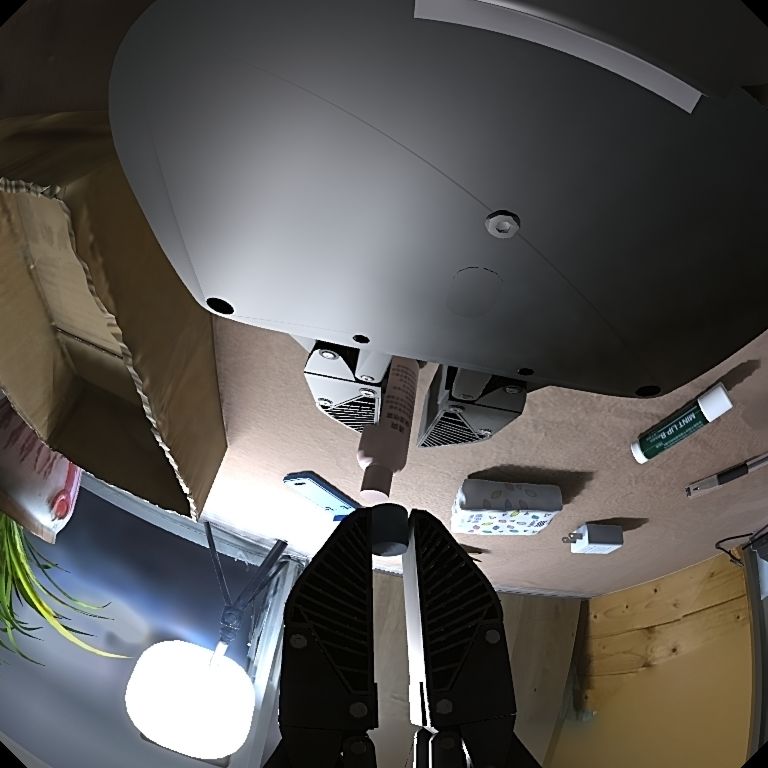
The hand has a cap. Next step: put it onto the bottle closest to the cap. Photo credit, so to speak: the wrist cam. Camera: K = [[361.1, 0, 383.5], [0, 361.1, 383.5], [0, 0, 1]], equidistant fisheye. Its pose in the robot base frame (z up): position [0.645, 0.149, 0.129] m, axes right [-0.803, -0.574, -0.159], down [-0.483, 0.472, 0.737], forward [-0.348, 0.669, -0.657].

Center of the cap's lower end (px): (387, 512)
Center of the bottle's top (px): (374, 496)
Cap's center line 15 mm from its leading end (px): (388, 549)
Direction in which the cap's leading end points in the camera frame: [-0.03, -0.65, 0.76]
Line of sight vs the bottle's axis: 67 degrees
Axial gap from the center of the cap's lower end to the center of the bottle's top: 8 mm
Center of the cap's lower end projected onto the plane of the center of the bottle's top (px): (390, 492)
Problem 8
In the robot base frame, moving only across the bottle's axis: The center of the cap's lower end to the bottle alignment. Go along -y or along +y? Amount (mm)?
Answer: +y, 8 mm
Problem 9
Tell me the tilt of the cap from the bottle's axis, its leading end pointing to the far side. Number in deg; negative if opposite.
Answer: 9
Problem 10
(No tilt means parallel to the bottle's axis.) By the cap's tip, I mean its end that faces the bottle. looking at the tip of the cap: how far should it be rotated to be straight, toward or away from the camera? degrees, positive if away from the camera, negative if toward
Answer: -9°
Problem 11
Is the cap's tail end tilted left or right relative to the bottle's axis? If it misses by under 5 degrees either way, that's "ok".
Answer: Right
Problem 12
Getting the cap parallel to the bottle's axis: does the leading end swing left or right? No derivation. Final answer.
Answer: Right
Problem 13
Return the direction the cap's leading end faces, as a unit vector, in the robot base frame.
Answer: [0.07, 0.22, -0.97]
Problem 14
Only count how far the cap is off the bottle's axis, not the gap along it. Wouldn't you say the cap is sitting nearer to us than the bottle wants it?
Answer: Yes
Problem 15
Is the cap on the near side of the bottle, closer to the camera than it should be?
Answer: Yes
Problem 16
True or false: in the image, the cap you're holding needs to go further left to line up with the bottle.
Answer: True
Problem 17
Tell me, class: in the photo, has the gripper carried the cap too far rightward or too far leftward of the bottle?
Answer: It has carried it too far rightward.
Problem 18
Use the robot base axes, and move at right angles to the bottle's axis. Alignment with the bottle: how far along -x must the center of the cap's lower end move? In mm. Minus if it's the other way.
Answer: -2
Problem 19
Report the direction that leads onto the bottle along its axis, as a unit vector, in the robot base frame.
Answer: [0.00, 0.00, -1.00]
